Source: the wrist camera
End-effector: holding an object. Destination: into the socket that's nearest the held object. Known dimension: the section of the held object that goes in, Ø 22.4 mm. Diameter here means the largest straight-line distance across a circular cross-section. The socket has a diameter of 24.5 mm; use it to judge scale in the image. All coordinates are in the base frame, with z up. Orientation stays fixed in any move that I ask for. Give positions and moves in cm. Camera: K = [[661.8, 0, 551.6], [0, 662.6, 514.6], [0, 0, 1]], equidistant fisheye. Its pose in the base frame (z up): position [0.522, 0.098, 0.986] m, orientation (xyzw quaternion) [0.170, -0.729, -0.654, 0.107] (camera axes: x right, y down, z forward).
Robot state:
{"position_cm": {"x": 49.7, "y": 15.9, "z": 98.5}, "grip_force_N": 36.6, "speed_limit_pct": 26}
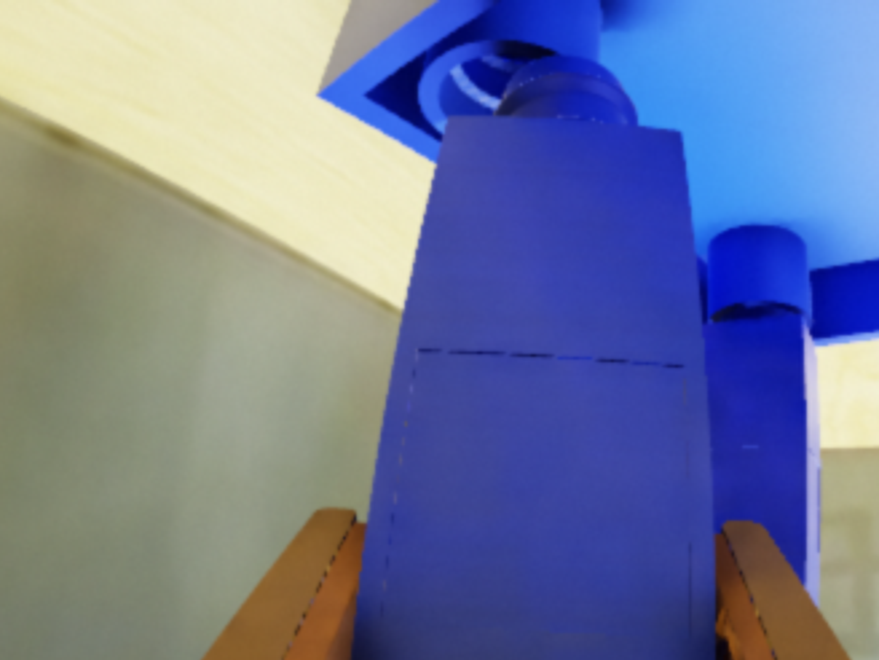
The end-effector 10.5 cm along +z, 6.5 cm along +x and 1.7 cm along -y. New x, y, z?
{"x": 56.2, "y": 14.2, "z": 109.0}

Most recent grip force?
36.6 N
